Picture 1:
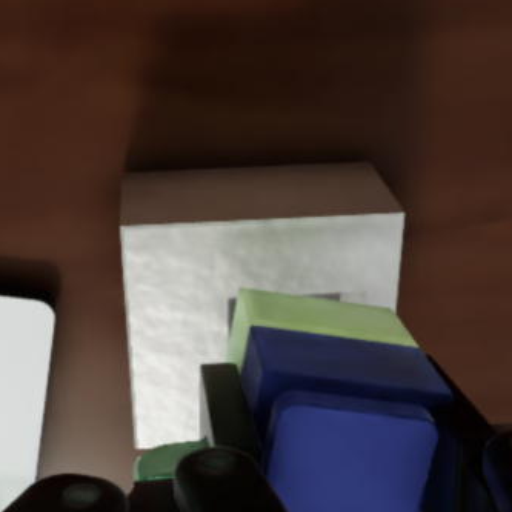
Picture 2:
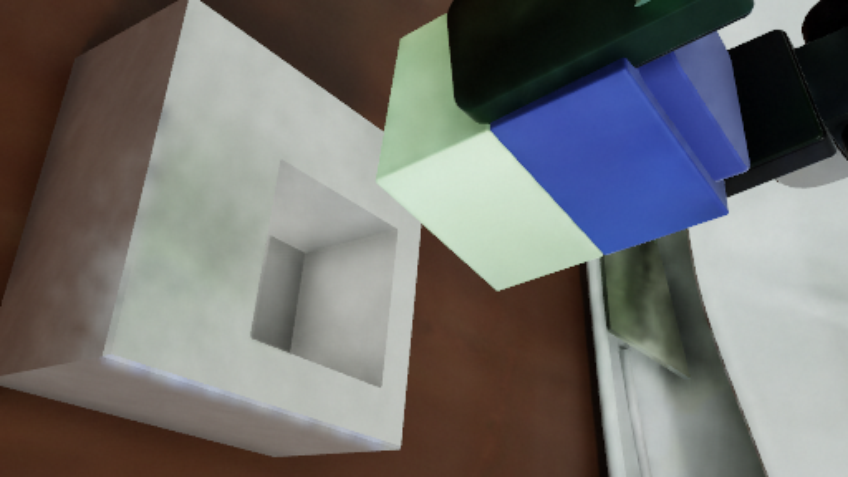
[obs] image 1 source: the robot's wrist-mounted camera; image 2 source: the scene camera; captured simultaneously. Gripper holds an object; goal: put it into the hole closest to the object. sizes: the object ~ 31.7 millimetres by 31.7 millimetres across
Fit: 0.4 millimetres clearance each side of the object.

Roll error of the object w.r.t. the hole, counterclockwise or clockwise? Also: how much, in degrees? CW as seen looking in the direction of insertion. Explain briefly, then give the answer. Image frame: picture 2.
Across its leading end, its midline runs from [387, 104] to [500, 217]
Matched to the hole, that would run from [386, 120] to [500, 203]
So it's rolled about 11° clockwise
Answer: Clockwise, 11°
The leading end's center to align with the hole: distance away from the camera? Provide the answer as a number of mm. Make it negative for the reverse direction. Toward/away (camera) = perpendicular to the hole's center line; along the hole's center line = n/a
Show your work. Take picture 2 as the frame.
Picture 2: leading end at [447, 165], hole at [332, 277]
Picture 1: leading end at [300, 368], hole at [295, 354]
Let g be the gap along the axis, d the offset away from picture 2's camera, and s the offset downward in picture 2
s ≈ -13.6 mm
In picture 2 it looks 22.4 mm out along the axis: 0.74 g + 0.67 d + 0.04 s = 22.4
In picture 1 it looks 0.1 mm across the axis (right is positive): 0.96 d + 0.28 s = 0.1
Solving: g = 27.3 mm, d = 4.1 mm
Answer: -4.1
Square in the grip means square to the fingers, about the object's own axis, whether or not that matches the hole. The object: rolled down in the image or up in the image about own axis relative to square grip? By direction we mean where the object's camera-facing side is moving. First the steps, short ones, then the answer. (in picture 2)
Across its leading end, its midline runs from [387, 104] to [500, 217]
Square in the fingers, that would run from [386, 118] to [500, 204]
So it's rolled about 10° up in the image
Answer: Up
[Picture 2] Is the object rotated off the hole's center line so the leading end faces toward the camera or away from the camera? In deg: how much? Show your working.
Leading end at [447, 165]
30 mm back along its center line: [613, 92]
If it were straight, that would be at [615, 115]
The difference has a component of 5.1 px away from the camera
At about 2.61 px/mm, that's 5.1 / 2.61 = 2.0 mm
Its back end leans asin(2.0 / 30) = 4° that way, so its leading end points toward the camera
Answer: Toward, 4°
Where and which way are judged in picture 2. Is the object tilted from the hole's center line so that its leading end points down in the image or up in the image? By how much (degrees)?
Down, 7°
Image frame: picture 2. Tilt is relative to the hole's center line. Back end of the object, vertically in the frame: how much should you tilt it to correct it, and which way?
7°, down
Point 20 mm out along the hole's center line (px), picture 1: [310, 402]
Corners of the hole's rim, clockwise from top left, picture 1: [227, 298], [366, 291], [358, 406], [228, 413]
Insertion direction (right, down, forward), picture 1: [-0.06, -0.45, 0.89]
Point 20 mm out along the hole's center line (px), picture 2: [420, 257]
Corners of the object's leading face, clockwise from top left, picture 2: [399, 38], [504, 151], [496, 292], [373, 182]
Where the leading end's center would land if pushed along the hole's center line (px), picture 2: [328, 200]
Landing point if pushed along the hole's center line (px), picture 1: [281, 305]
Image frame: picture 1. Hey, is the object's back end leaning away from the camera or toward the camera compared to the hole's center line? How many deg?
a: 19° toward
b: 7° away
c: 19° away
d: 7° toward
d
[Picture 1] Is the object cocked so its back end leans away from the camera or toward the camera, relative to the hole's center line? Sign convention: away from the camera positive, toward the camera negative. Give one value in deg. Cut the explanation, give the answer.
-7
